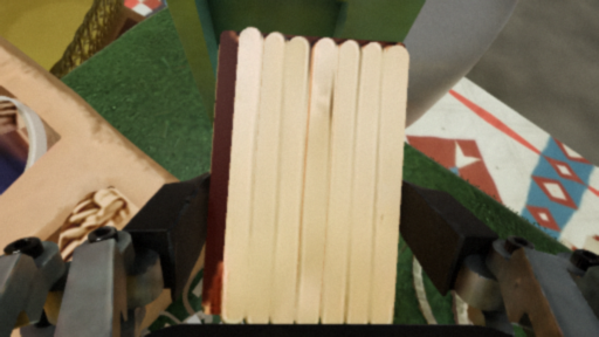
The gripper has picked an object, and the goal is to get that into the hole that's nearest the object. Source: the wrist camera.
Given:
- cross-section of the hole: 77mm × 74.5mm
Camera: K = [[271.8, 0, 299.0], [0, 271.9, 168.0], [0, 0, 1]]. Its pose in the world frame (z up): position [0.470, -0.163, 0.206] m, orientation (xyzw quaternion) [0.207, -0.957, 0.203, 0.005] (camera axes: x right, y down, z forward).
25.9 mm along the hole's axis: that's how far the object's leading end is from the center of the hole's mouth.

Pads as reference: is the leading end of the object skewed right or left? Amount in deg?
0°

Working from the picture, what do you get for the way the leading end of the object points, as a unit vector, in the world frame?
[0.37, -0.85, 0.38]

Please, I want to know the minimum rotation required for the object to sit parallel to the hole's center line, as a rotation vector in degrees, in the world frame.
[21, 9, -1]

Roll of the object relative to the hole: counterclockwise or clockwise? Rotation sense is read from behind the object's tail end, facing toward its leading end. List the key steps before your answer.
Across its leading end, its midline runs from (232, 63) to (379, 72)
Matched to the hole, that would run from (232, 62) to (378, 73)
So it's rolled about 2° counterclockwise
Answer: Counterclockwise

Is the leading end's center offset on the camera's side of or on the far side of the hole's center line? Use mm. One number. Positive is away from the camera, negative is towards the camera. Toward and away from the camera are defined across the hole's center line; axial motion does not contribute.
-17.2

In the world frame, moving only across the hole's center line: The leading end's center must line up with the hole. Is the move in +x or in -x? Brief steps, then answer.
Move right ≈ -19.8 mm, along [-0.92, -0.38, 0.02]
Move away from the camera ≈ 17.2 mm, along [-0.02, -0.01, -1.00]
x: -19.8 × -0.92 + 17.2 × -0.02 = 17.9 mm
Answer: +x

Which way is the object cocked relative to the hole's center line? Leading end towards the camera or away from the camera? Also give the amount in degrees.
Towards, 22°

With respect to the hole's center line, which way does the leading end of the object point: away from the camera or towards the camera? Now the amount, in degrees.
Towards, 22°

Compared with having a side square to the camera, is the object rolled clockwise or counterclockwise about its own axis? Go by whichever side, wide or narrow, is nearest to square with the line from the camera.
Clockwise
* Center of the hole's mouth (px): (272, 53)
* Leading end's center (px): (307, 68)
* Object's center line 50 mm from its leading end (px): (303, 165)
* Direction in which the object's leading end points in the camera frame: [0.04, -1.00, 0.01]
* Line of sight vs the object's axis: 69°
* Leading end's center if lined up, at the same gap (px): (269, 88)
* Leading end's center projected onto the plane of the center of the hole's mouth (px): (307, 31)
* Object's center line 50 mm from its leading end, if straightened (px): (306, 156)
